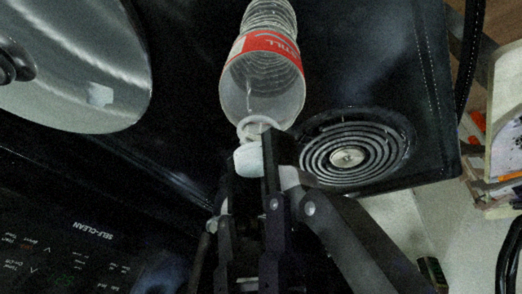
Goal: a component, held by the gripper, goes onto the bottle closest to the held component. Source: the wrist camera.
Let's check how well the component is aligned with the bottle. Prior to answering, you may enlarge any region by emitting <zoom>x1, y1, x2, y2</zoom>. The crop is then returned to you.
<zoom>200, 100, 300, 200</zoom>
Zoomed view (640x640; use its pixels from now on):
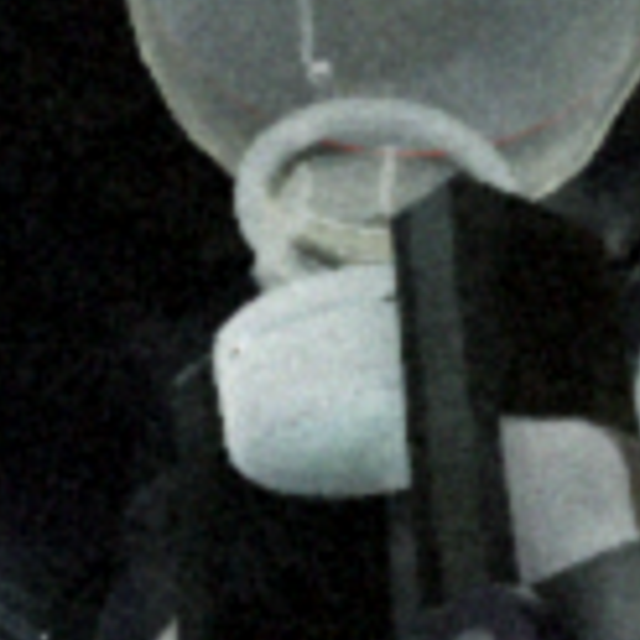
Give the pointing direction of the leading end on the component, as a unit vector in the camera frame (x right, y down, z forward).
[-0.13, -0.88, 0.45]
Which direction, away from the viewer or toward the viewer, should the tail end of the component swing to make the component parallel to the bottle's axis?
Toward
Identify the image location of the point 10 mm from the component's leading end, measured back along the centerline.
(373, 431)
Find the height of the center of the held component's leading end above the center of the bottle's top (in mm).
5
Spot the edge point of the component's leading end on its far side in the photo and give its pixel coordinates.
(346, 395)
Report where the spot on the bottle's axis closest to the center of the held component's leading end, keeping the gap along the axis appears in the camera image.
(368, 329)
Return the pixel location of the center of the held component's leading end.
(360, 333)
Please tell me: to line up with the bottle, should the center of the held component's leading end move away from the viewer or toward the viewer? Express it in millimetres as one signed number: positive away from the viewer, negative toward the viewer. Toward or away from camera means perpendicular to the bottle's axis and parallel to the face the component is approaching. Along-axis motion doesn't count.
-1
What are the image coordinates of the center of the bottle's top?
(373, 288)
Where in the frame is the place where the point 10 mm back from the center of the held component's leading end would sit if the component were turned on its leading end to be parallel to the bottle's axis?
(350, 419)
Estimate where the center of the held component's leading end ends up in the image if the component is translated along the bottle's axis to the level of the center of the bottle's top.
(365, 292)
